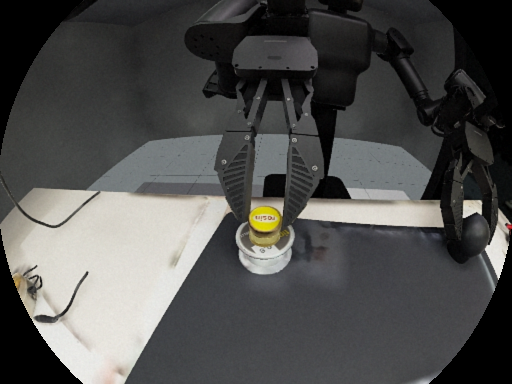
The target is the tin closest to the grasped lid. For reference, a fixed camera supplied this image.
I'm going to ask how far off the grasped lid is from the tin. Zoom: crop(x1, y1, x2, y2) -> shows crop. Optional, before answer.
crop(210, 170, 310, 270)
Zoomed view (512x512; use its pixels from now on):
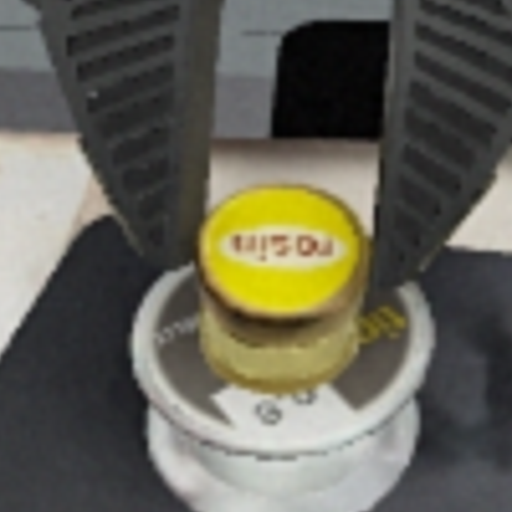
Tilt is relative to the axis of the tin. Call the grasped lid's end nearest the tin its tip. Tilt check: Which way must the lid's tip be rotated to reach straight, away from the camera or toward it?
The tip must be rotated 11° toward the camera.
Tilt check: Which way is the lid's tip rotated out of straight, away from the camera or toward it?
The tip is rotated 11° away from the camera.
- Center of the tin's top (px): (279, 293)
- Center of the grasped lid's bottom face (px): (282, 273)
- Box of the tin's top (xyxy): [205, 242, 354, 350]
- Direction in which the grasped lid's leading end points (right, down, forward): [0.04, 0.70, 0.72]
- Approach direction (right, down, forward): [0.03, 0.82, 0.58]
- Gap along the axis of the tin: 6 mm
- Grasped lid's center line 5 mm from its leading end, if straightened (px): (282, 252)
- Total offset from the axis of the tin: 1 mm
